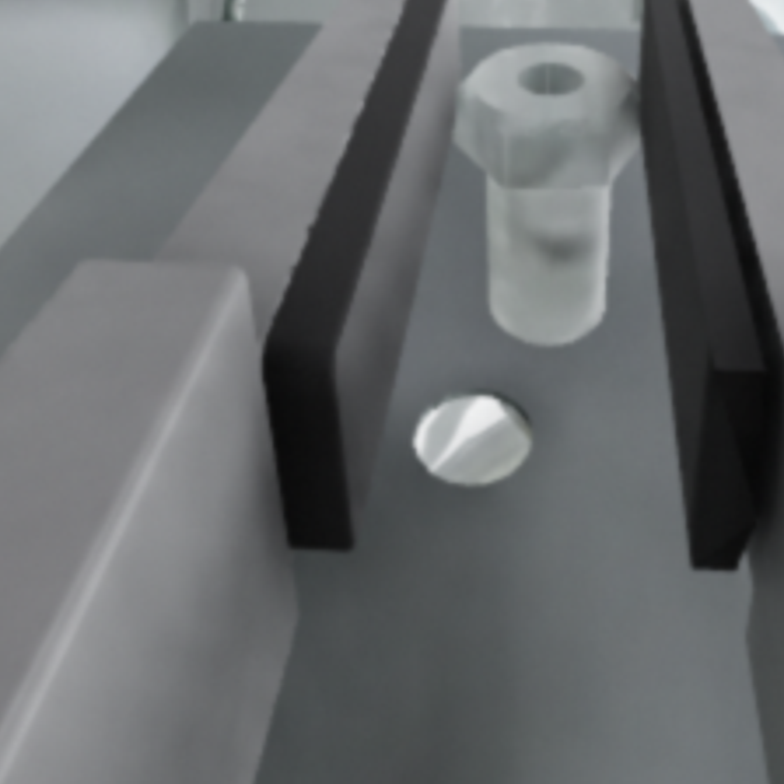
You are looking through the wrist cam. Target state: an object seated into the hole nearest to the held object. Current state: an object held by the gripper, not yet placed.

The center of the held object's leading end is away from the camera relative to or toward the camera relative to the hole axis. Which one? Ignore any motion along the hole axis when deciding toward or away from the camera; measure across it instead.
away
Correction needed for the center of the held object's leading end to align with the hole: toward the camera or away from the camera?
toward
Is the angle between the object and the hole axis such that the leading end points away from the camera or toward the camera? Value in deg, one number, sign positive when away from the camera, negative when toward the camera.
0
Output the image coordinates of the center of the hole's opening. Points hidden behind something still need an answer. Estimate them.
x=473, y=435
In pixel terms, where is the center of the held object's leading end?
x=546, y=308
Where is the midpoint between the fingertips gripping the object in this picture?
x=548, y=34
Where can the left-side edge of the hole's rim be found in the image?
x=414, y=436
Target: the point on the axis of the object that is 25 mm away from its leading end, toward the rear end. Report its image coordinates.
x=550, y=79
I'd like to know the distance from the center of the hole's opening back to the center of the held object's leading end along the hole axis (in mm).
11.4 mm
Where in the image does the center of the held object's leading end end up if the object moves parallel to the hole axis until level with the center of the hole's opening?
x=545, y=394
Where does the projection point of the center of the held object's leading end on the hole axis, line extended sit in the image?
x=470, y=346
